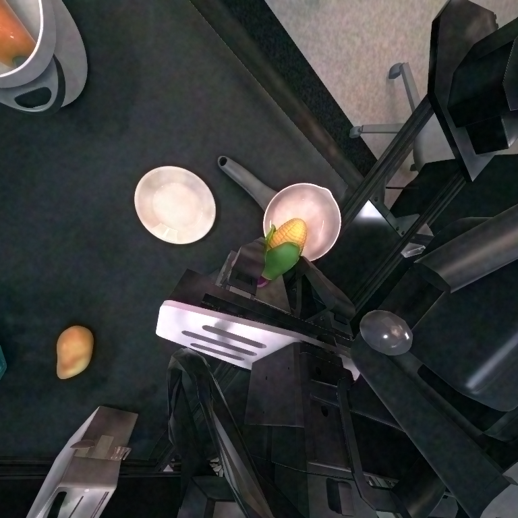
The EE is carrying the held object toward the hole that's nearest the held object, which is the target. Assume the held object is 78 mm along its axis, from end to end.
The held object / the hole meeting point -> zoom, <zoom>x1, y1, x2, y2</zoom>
<zoom>200, 190, 330, 320</zoom>
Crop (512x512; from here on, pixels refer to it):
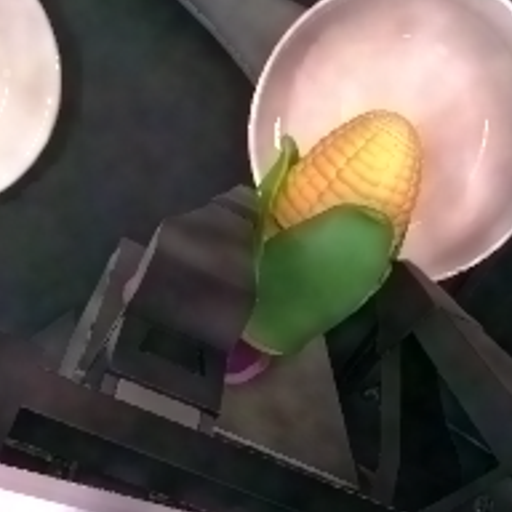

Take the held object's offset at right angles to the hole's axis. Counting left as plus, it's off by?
-17.2 mm

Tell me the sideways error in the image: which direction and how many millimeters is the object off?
Right, 17.2 mm
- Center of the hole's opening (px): [200, 323]
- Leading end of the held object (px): [259, 330]
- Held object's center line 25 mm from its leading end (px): [300, 270]
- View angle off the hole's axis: 61°
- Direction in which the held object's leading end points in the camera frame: [-0.47, 0.76, 0.44]

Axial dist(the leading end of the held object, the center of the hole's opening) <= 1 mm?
No
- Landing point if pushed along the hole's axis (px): [245, 350]
